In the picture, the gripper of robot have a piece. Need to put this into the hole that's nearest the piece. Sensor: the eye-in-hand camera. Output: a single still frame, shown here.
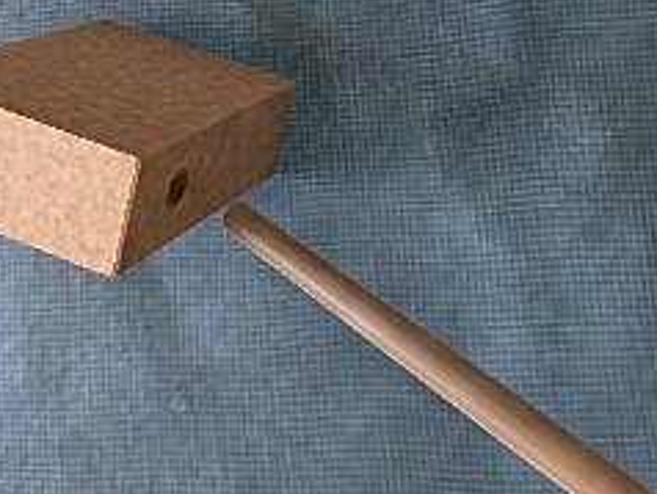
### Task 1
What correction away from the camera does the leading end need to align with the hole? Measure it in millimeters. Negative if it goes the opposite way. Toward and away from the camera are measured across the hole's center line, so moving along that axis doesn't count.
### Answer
-9
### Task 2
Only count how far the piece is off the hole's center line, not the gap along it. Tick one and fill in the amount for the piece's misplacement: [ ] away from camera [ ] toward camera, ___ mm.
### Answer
Away from camera, 9 mm
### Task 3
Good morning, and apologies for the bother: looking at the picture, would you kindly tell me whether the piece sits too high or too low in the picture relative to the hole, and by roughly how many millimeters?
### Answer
Too low, by 1 mm
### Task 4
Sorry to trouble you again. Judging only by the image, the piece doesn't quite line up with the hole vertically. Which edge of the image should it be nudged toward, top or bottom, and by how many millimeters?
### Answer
Top, 1 mm
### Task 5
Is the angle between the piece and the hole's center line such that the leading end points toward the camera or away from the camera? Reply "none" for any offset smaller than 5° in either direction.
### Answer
Away
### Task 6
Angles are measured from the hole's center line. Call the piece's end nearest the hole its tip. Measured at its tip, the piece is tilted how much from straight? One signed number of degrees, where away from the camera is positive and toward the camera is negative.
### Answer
+11°
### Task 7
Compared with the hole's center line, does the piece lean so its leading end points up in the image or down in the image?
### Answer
Up
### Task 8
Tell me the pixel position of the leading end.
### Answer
[231, 212]
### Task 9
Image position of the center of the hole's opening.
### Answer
[177, 188]
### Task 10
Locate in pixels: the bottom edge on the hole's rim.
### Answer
[169, 209]
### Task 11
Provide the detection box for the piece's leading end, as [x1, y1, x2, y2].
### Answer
[220, 198, 243, 226]
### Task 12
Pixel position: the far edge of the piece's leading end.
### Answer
[238, 216]
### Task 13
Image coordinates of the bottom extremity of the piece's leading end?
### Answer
[222, 227]
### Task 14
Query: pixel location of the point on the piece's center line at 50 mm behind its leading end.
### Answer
[480, 395]
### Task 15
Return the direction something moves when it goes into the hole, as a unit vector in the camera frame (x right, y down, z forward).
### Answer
[-0.93, -0.27, 0.25]
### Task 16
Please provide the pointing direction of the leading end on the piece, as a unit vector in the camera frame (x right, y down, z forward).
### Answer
[-0.78, -0.42, 0.47]
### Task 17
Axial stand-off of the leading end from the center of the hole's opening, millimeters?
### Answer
7 mm
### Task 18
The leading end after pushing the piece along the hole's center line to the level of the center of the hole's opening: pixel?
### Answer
[194, 199]
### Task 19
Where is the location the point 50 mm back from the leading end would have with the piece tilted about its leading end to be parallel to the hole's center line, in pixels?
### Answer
[527, 321]
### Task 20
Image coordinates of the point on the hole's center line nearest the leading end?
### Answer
[215, 202]
